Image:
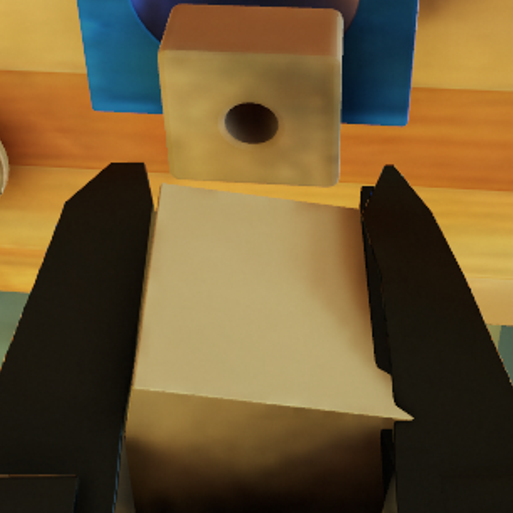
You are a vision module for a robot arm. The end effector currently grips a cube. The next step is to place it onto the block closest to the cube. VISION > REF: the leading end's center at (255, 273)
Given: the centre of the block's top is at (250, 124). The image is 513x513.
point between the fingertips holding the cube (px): (257, 208)
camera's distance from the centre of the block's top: 15.4 cm
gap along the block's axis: 31.2 mm
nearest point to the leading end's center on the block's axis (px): (226, 280)
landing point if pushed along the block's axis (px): (274, 117)
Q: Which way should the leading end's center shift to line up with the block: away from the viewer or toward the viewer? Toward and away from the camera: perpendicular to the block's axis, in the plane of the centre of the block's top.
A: away
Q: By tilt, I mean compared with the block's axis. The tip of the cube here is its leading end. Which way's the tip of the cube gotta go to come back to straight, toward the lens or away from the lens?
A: Toward
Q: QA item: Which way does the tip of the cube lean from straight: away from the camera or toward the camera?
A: The tip leans 3° away from the camera.
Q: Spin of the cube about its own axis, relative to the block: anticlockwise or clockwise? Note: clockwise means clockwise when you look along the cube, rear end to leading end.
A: clockwise
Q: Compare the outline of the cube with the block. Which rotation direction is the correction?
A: Counterclockwise
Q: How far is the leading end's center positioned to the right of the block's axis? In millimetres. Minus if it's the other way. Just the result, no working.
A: 3.9
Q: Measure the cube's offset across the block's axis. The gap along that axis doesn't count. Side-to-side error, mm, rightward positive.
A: 3.9 mm
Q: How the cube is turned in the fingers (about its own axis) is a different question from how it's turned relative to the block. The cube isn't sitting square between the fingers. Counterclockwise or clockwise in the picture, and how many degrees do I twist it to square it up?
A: Counterclockwise, 11°
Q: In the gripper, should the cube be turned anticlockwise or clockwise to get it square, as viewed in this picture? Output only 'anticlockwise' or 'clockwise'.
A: anticlockwise
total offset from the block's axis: 4.5 mm
